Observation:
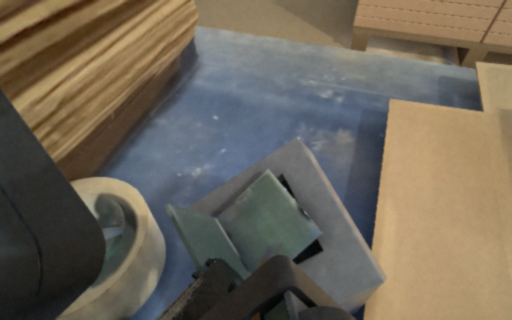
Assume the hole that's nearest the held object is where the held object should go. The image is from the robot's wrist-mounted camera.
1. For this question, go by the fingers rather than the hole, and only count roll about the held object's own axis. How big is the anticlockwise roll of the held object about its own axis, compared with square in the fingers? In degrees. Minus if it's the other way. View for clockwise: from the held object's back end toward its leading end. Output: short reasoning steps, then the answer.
Across its leading end, its midline runs from (235, 252) to (294, 199)
Square in the fingers, that would run from (234, 252) to (295, 199)
So it's rolled about 1° anticlockwise
Answer: +1
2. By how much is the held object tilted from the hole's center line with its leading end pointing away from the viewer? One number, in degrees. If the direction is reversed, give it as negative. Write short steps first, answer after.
If it were straight, the held object would be seen about 23° from end-on
It's seen about 25° from end-on
Its back end leans 25 - 23 = 2° away from the viewer, so its leading end points toward the viewer
Answer: -2
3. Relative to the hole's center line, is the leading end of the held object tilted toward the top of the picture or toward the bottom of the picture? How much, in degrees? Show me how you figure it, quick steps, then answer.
Leading end at (264, 226)
30 mm back along its center line: (236, 217)
If it were straight, that would be at (237, 221)
The difference has a component of 3.3 px toward the top of the picture
At about 2.3 px/mm, that's 3.3 / 2.3 = 1.4 mm
Its back end leans asin(1.4 / 30) = 3° that way, so its leading end points toward the bottom of the picture
Answer: 3° down
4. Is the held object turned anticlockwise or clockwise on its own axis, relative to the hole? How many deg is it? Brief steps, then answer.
Across its leading end, its midline runs from (235, 252) to (294, 199)
Matched to the hole, that would run from (231, 245) to (299, 206)
So it's rolled about 12° anticlockwise
Answer: 12° anticlockwise
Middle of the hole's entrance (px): (267, 229)
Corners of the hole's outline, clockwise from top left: (220, 212), (282, 173), (323, 250), (250, 289)
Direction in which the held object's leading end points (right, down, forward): [0.43, 0.32, 0.84]
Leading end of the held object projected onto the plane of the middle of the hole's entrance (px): (267, 227)
